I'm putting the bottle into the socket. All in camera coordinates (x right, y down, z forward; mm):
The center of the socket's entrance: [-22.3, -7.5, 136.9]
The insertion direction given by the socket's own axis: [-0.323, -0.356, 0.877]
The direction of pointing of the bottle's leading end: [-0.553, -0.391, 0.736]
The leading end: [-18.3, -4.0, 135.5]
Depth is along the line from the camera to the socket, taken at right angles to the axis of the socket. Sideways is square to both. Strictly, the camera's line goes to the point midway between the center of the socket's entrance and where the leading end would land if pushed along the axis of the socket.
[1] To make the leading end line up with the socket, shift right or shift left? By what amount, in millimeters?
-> Left, 1.5 mm

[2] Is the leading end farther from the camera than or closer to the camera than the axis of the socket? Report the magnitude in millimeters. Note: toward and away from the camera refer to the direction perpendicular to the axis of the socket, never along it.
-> Farther, 3.8 mm

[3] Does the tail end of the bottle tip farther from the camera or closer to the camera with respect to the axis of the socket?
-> Farther

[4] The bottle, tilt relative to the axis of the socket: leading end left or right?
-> Left
